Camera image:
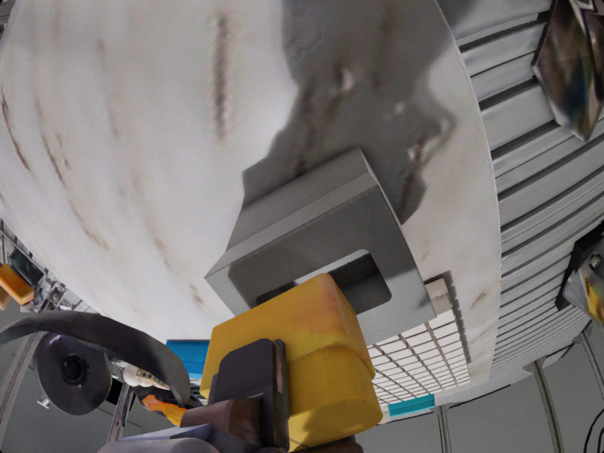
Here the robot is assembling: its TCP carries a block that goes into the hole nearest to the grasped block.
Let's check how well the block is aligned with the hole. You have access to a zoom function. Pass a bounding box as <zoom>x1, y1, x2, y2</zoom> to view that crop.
<zoom>150, 90, 510, 450</zoom>
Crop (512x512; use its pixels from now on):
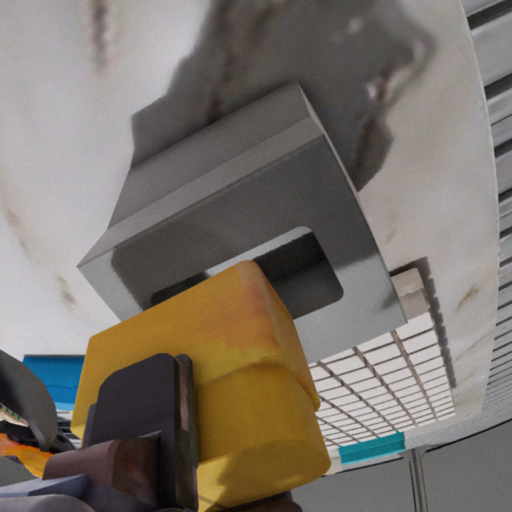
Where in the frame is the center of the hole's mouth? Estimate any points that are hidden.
[244, 299]
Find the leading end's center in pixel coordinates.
[188, 333]
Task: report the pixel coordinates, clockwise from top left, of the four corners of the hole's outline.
[145, 296], [307, 222], [347, 296], [195, 355]
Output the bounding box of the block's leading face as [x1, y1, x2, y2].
[84, 254, 295, 389]
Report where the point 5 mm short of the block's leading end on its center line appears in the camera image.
[188, 344]
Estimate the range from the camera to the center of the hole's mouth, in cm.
13.5 cm
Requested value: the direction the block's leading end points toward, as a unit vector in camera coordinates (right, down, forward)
[-0.08, -0.38, 0.92]
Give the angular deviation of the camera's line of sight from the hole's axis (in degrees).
38
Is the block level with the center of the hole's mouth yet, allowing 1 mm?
No
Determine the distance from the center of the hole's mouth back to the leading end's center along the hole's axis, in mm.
18.0
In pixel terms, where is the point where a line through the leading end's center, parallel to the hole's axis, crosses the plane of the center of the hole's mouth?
[197, 301]
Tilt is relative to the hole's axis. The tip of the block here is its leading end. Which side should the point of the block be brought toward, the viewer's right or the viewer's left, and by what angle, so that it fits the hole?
The viewer's right, 12°
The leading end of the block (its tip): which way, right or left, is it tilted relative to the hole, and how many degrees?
Left, 12°
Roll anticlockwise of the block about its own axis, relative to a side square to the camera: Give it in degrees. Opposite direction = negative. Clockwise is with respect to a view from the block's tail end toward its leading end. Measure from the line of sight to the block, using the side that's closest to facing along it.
32
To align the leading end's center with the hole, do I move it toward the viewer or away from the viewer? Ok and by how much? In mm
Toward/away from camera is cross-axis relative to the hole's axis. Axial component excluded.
5.0 mm toward
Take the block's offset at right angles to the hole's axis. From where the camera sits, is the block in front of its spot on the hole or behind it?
behind
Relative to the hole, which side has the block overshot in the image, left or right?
Left
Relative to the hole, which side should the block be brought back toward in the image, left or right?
Right
